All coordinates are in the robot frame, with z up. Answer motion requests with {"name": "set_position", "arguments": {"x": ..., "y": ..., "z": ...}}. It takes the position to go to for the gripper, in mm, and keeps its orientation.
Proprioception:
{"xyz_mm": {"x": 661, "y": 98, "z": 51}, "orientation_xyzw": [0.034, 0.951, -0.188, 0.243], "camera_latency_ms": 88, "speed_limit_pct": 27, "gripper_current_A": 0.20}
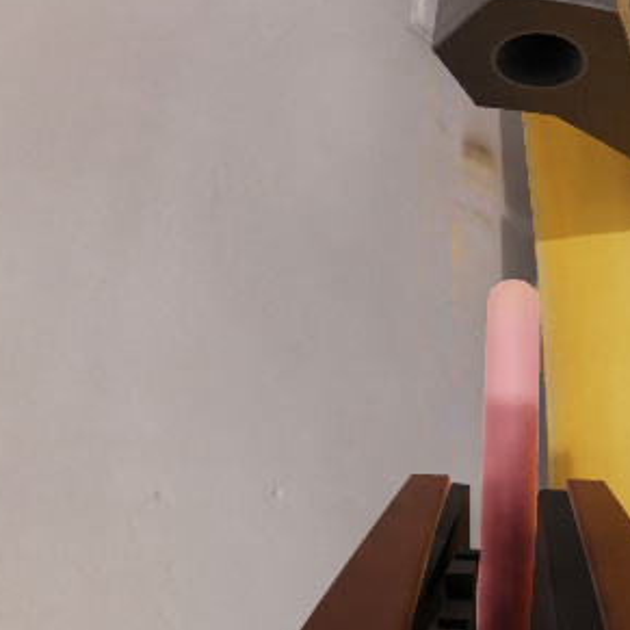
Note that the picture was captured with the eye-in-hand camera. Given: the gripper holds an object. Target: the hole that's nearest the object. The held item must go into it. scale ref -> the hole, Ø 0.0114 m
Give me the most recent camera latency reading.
88 ms

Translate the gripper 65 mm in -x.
{"name": "set_position", "arguments": {"x": 596, "y": 98, "z": 51}}
